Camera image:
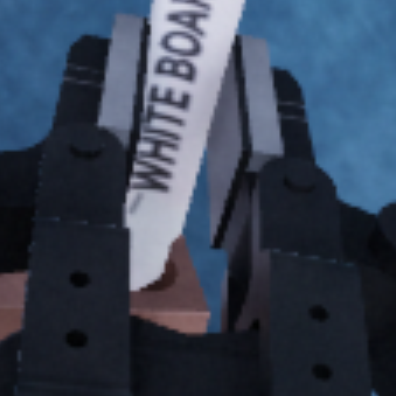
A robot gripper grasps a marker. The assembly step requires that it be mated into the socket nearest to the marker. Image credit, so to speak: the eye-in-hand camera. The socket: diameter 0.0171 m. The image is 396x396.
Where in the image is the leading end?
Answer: (130, 281)
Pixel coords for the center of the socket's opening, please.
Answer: (142, 268)
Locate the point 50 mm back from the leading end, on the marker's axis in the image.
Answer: (173, 102)
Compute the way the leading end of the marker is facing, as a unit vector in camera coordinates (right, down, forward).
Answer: [-0.17, 0.77, 0.61]
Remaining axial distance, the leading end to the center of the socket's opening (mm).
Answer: 1.2 mm
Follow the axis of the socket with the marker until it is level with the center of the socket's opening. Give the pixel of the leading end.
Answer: (129, 285)
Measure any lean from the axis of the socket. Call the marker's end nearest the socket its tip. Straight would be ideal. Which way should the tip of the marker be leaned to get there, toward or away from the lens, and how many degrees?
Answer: Toward the lens, 7°
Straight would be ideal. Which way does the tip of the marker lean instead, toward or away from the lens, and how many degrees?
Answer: Away from the lens, 7°
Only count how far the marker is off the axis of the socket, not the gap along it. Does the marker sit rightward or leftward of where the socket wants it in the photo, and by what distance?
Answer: Leftward, 1.9 mm
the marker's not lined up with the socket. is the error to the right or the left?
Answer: to the left
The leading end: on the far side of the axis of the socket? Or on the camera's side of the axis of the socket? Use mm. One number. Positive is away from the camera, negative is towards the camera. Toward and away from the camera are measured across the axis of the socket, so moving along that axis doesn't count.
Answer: -7.3
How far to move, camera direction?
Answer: 7.3 mm away from the camera.
